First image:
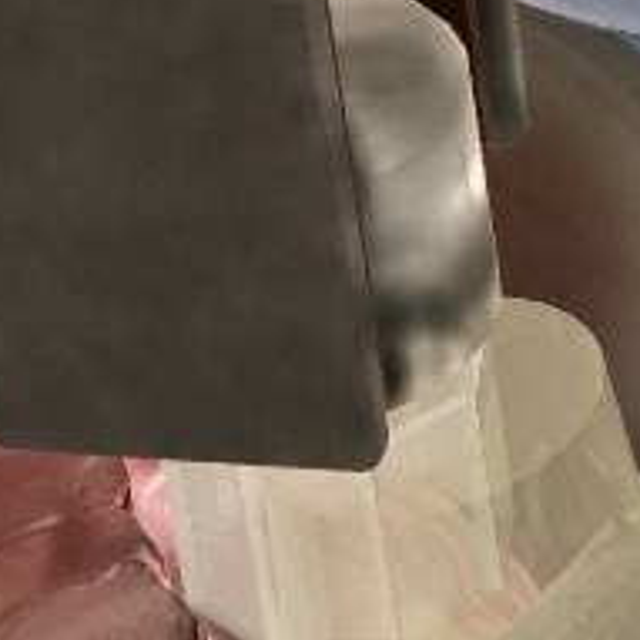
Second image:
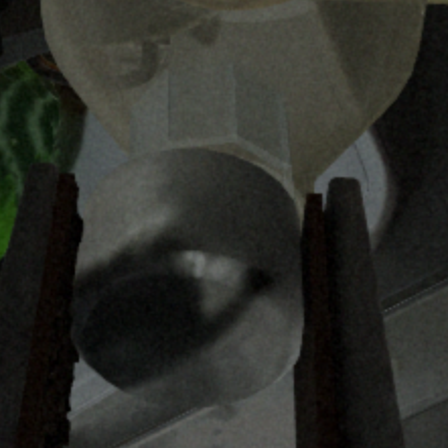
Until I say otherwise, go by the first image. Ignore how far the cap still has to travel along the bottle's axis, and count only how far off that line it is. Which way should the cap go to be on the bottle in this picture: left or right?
right

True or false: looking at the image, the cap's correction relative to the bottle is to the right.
True

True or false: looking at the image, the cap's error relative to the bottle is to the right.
False

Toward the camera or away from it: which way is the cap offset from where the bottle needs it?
Toward

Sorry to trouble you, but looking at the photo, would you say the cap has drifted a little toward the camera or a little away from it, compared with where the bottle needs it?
toward

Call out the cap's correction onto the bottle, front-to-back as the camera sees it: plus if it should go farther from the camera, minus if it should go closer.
+3 mm
